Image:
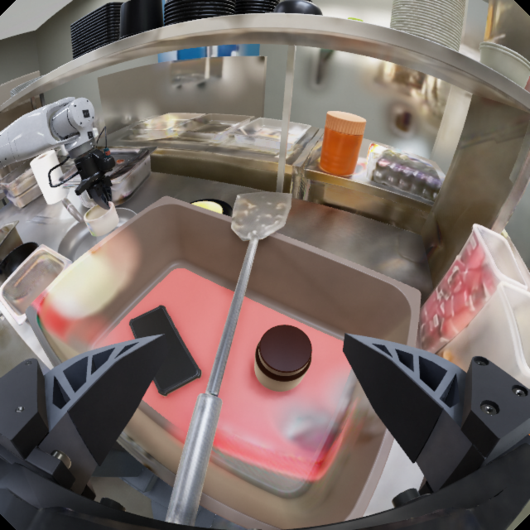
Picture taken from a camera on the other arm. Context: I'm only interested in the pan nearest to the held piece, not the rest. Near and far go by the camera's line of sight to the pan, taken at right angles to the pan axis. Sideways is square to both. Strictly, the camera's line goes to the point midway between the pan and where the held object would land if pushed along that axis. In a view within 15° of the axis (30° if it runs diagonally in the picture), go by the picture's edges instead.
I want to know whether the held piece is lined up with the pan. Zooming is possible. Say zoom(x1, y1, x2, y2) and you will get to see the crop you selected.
zoom(40, 170, 210, 340)
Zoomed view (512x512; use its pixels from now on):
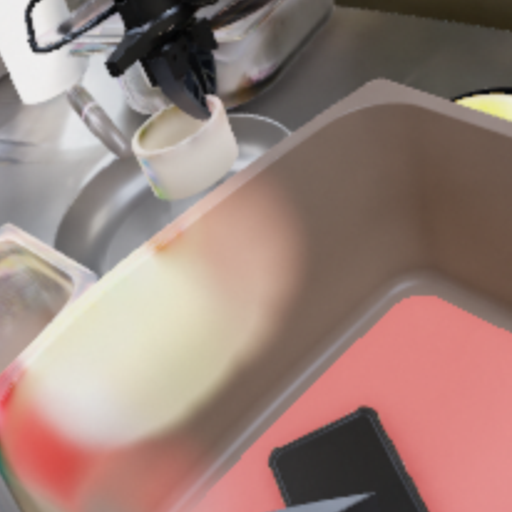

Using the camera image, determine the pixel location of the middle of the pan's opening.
(170, 194)

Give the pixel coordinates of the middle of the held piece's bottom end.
(194, 168)

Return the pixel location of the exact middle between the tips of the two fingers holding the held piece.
(210, 121)

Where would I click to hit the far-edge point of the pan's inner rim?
(149, 136)

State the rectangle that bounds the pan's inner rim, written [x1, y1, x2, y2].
[54, 114, 297, 295]

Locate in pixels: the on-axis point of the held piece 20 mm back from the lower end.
(186, 149)

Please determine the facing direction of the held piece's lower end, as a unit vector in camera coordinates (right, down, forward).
[0.01, 0.71, 0.71]

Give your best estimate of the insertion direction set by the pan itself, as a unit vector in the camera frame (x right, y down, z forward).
[-0.05, 0.70, 0.71]

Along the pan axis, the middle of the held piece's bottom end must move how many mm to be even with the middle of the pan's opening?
Hard to tell at this size: roughly 0 to 20 mm. A closer look would settle it.

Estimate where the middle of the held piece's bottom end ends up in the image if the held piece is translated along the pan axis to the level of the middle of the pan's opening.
(196, 172)

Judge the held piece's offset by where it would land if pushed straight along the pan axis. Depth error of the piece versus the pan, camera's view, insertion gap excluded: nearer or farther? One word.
farther

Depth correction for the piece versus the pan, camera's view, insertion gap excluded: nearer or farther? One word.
nearer

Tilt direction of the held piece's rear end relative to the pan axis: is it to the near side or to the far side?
Far side

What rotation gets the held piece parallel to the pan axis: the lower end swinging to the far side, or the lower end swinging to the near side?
Far side

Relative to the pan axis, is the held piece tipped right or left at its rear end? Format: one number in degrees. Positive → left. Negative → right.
2
